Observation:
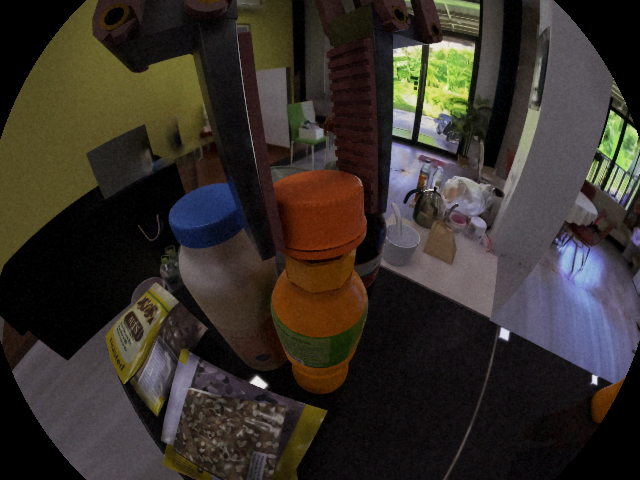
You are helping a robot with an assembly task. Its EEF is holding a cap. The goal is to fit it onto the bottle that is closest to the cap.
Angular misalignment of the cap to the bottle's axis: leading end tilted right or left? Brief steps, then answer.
Leading end at (319, 231)
10 mm back along its center line: (316, 204)
If it were straight, that would be at (318, 206)
The difference has a component of 2.9 px left
At about 3.15 px/mm, that's 2.9 / 3.15 = 0.9 mm
Its top leans asin(0.9 / 10) = 5° that way, so its leading end points right
=> right

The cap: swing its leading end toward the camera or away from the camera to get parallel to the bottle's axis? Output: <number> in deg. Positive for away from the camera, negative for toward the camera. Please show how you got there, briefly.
If it were straight, the cap would be seen about 50° from end-on
It's seen about 60° from end-on
Its top leans 60 - 50 = 10° away from the camera, so its leading end points toward the camera
=> 10
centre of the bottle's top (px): (318, 239)
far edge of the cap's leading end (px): (319, 210)
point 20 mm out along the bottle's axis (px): (318, 188)
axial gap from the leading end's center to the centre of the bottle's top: 3.5 mm
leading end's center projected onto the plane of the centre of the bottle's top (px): (319, 238)
